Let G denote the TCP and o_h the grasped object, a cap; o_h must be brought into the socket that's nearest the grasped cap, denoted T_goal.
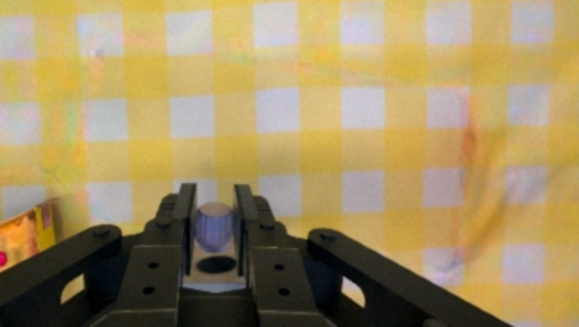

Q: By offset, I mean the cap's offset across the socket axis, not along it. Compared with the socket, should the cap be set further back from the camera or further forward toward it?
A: Further forward
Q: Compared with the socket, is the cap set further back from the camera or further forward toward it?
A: Further back
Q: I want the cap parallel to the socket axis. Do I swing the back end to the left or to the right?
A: left
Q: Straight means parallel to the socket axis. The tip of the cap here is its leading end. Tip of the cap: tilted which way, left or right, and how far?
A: 4° to the left
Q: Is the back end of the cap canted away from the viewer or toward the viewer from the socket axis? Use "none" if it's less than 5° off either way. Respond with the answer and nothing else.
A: toward
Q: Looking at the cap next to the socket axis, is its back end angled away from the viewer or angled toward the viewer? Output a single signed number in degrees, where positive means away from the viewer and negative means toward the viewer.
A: -13
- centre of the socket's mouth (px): x=216, y=264
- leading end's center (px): x=214, y=241
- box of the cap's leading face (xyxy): [195, 231, 233, 253]
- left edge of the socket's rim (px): x=196, y=265
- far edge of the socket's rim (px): x=216, y=256
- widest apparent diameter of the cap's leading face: 38 px
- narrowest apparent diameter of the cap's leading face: 22 px
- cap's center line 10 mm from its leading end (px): x=214, y=221
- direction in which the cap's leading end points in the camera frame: [-0.03, 0.96, 0.28]
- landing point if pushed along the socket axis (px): x=215, y=261
